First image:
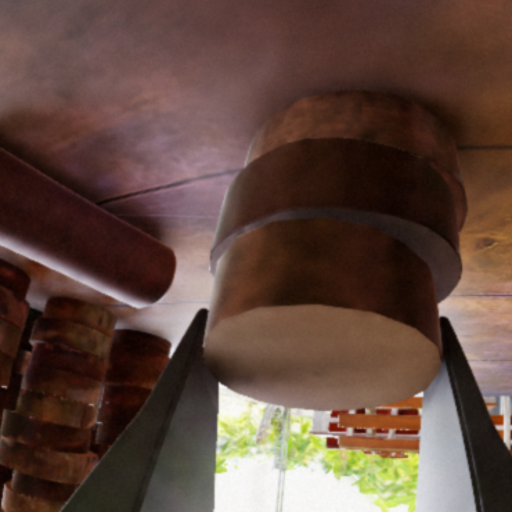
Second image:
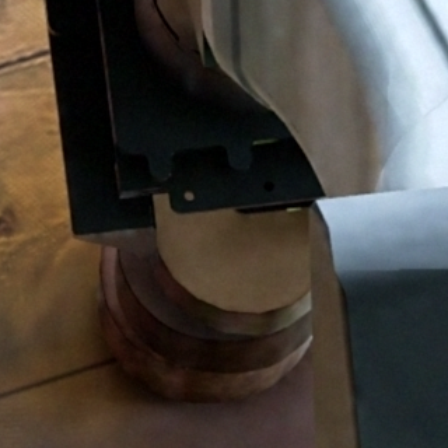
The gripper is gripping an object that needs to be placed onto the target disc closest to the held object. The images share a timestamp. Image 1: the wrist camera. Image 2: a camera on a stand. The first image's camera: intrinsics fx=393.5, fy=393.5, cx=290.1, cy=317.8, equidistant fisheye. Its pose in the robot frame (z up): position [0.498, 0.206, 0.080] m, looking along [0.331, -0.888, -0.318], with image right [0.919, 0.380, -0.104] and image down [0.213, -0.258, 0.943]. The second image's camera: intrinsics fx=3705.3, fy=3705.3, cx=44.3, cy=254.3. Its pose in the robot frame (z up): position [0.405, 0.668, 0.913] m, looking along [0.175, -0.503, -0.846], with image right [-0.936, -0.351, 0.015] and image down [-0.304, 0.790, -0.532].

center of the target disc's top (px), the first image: (339, 283)
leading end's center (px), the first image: (323, 299)
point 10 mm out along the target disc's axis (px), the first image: (336, 320)
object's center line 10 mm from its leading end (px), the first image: (321, 338)
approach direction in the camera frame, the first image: [0.10, -0.94, 0.32]
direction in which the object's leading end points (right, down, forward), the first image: [0.08, -0.87, 0.48]
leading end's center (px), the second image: (240, 241)
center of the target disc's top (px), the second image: (223, 238)
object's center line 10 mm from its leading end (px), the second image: (242, 228)
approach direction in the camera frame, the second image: [-0.02, 0.53, 0.85]
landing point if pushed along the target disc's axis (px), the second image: (239, 255)
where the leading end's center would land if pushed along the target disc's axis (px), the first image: (325, 272)
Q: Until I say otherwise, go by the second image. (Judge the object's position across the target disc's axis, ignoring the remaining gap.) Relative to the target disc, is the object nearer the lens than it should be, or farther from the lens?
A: Nearer
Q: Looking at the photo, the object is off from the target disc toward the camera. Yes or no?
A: Yes
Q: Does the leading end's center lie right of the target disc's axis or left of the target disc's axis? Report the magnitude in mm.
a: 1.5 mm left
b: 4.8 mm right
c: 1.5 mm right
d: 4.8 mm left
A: b
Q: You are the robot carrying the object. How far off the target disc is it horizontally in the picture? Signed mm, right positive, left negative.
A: +4.8 mm
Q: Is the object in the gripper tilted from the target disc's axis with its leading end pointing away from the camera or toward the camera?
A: away
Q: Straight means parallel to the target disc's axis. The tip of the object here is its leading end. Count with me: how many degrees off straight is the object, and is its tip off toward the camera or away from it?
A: 10 degrees, away from the camera.
